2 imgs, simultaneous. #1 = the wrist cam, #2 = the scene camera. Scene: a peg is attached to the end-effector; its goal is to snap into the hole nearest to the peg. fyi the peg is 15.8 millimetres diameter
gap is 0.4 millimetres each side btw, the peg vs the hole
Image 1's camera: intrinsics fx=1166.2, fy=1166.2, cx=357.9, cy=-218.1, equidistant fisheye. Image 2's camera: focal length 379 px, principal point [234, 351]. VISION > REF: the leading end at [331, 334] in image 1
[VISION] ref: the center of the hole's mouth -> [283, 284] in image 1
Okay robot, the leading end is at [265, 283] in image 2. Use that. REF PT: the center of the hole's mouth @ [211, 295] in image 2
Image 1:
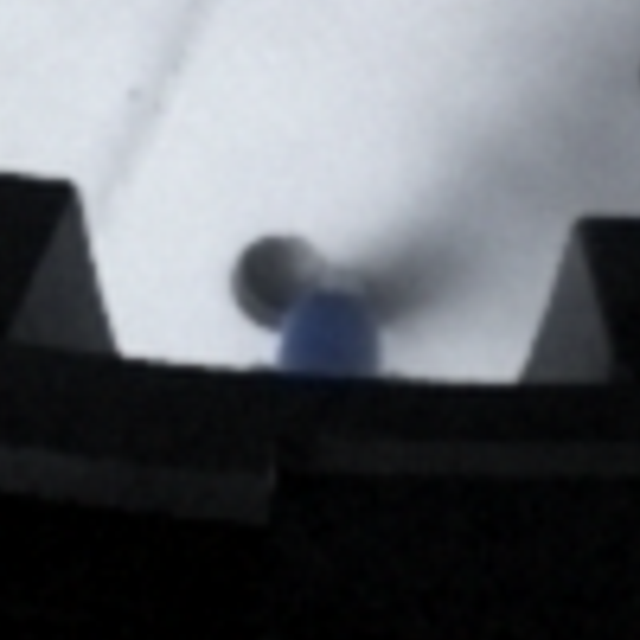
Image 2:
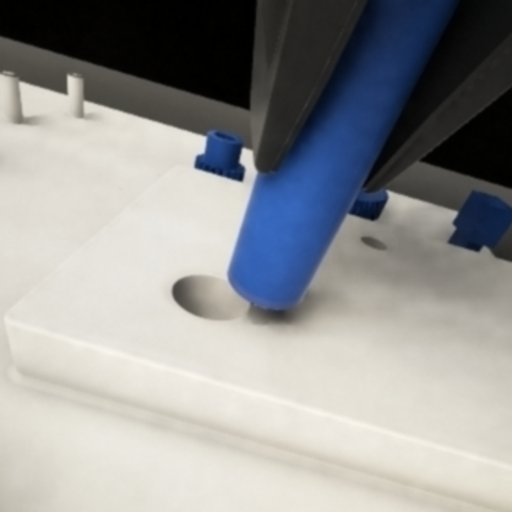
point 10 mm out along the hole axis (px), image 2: [221, 253]
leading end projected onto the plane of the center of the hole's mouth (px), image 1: [332, 321]
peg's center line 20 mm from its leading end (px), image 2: [304, 187]
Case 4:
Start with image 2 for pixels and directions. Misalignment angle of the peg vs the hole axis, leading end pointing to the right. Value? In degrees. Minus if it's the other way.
-3
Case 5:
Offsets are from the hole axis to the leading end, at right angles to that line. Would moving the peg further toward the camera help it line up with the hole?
No
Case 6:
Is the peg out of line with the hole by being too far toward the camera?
Yes
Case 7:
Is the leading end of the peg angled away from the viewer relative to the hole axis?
yes
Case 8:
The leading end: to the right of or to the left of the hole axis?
right
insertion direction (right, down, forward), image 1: [0.01, 0.20, 0.98]
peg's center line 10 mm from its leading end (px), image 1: [329, 359]
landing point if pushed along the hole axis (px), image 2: [255, 314]
